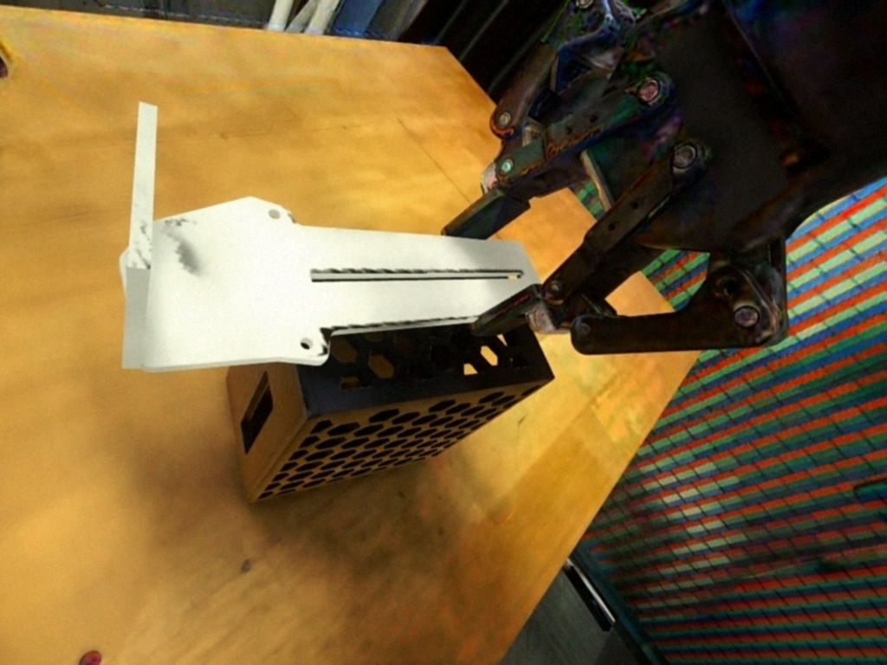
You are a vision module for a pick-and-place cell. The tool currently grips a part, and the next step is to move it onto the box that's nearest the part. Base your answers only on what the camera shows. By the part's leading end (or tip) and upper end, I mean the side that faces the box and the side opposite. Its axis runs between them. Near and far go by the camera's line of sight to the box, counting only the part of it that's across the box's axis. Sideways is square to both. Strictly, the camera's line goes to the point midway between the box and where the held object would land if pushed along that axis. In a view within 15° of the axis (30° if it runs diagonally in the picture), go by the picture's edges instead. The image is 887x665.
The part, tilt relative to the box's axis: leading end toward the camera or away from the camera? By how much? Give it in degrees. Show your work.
If it were straight, the part would be seen about 44° from end-on
It's seen about 42° from end-on
Its upper end leans 44 - 42 = 2° toward the camera, so its leading end points away from the camera
So: away, 2 deg

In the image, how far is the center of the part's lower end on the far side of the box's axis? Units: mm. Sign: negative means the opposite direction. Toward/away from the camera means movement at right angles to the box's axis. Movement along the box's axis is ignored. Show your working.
Leading end at [390, 287], box at [429, 318]
Gap along the axis ≈ 27.9 mm
Pushed straight on, it lands at [364, 324]
Its miss has a component of 45.1 px toward the camera
Scale that way ≈ 1.64 px/mm
Offset = 45.1 / 1.64 = 27.5 mm
So: -27.5

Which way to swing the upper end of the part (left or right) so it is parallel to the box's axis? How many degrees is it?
left, 4 deg
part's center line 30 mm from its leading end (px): [428, 242]
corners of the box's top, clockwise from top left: [271, 244], [501, 258], [557, 378], [311, 417]
